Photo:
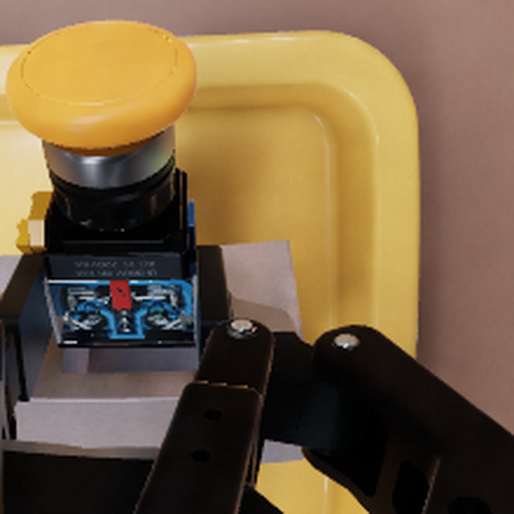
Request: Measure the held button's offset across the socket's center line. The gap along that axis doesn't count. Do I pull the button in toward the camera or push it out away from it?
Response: Push it out away from the camera, 5 mm.
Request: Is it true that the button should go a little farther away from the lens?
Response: Yes
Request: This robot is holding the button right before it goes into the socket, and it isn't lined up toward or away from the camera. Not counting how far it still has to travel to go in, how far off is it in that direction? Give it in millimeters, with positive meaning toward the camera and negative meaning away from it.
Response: +5 mm
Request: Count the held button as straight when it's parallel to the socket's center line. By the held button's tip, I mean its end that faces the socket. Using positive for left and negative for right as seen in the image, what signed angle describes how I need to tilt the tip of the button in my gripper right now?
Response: -4°
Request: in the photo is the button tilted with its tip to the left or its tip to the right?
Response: left
